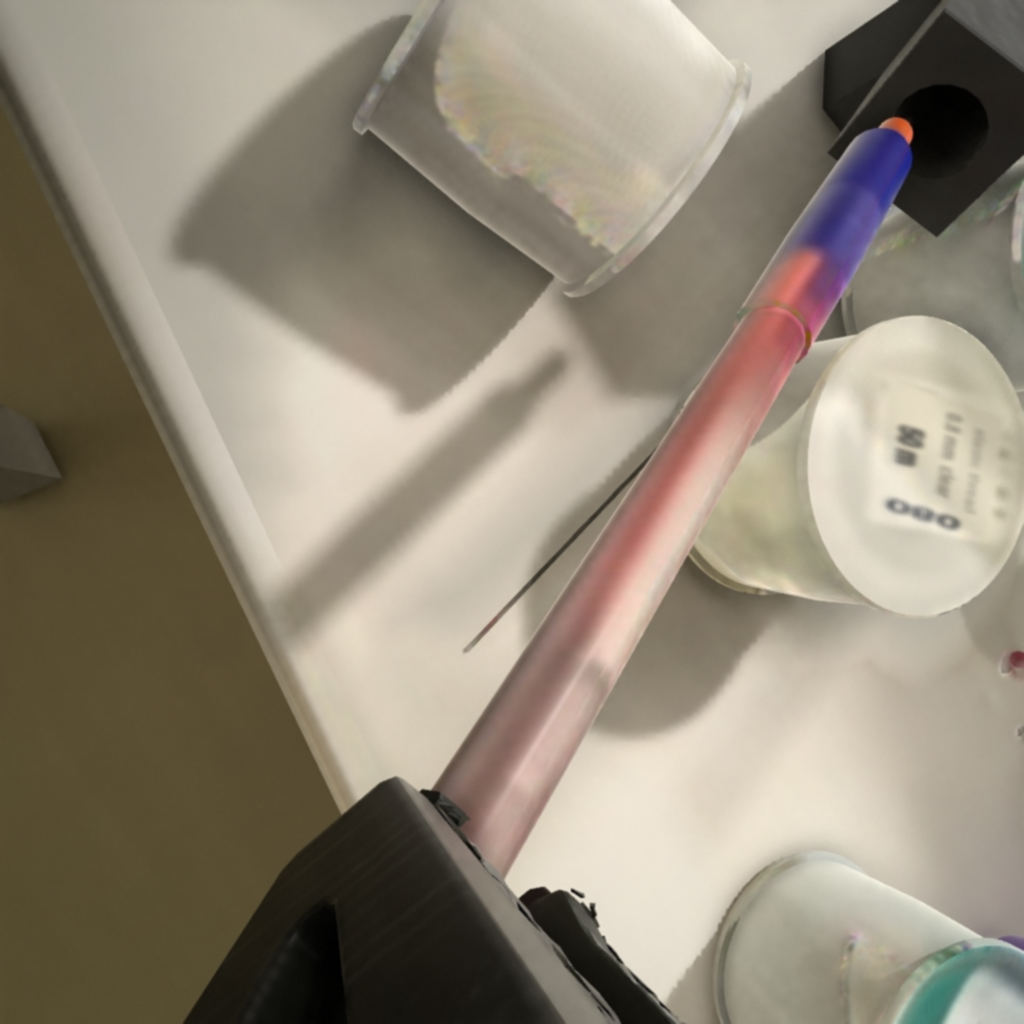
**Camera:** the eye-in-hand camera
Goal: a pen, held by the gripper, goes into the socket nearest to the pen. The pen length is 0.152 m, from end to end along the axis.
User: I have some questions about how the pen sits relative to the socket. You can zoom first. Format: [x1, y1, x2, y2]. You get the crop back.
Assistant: [714, 0, 1024, 310]
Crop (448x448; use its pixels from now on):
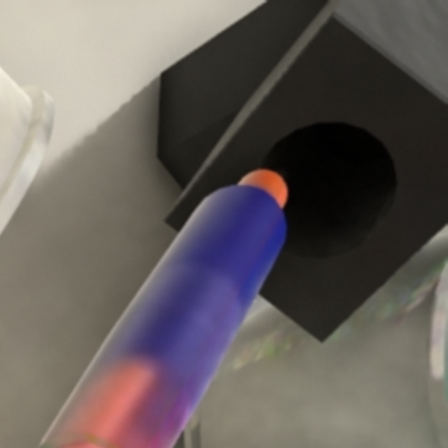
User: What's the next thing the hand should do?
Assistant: Shift the pen 6 mm right. Then push it straight in.
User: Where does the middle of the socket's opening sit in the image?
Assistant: [321, 192]
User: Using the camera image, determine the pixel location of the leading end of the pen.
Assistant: [264, 189]
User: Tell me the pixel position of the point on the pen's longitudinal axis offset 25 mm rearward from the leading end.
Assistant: [205, 286]
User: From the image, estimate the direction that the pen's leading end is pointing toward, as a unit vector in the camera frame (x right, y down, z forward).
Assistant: [0.49, -0.65, 0.58]
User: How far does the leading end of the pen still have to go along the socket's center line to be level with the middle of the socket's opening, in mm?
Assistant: 9 mm
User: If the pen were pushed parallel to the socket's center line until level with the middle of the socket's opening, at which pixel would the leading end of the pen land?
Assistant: [283, 158]
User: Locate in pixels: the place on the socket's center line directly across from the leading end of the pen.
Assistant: [303, 225]
